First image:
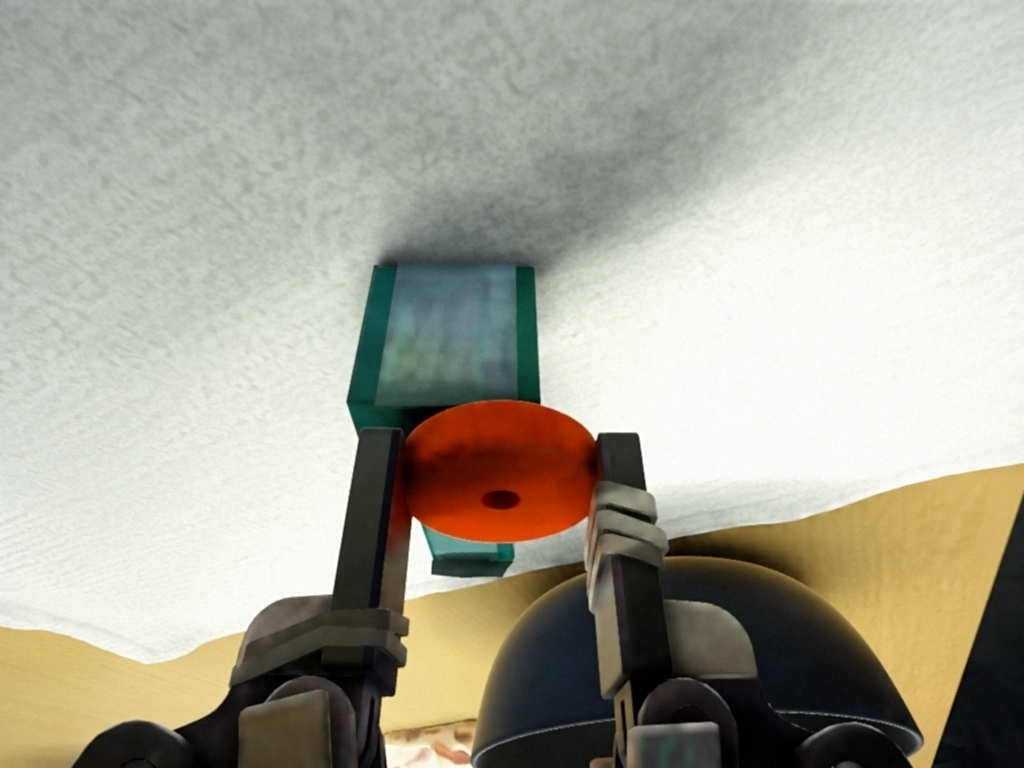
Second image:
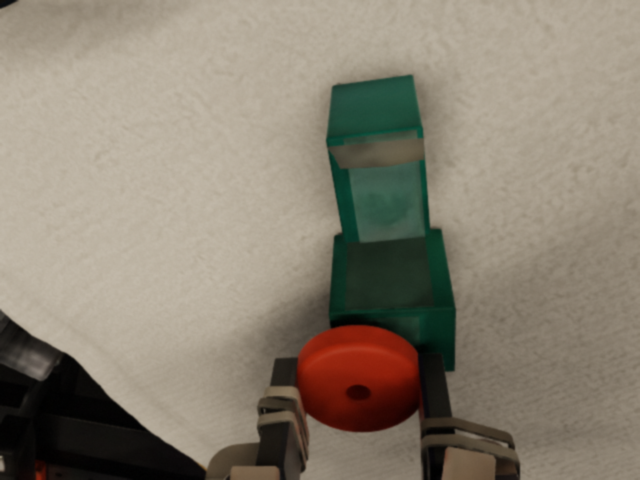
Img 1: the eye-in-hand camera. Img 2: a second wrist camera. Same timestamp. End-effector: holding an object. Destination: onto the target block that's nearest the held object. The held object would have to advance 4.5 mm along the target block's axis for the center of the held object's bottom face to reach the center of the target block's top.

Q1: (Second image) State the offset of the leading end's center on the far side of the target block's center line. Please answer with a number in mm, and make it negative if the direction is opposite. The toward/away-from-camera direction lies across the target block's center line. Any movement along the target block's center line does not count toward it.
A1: 3.8
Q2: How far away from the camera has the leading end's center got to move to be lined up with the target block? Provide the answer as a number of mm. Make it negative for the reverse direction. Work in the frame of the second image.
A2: -3.8
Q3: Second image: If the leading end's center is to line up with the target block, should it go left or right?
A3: right
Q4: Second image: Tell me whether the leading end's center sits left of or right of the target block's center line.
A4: left
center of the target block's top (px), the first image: [449, 446]
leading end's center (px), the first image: [500, 456]
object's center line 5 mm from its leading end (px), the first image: [501, 479]
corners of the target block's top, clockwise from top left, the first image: [346, 405], [540, 404], [536, 481], [371, 482]
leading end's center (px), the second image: [359, 368]
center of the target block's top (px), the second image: [393, 346]
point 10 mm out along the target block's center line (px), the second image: [394, 373]
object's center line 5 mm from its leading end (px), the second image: [358, 381]
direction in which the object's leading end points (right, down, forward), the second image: [0.07, -0.58, 0.81]
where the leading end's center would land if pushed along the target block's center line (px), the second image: [359, 356]
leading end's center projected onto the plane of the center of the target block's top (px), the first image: [501, 436]
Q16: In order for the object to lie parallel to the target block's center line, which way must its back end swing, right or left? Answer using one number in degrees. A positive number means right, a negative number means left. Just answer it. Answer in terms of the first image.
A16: -0.7
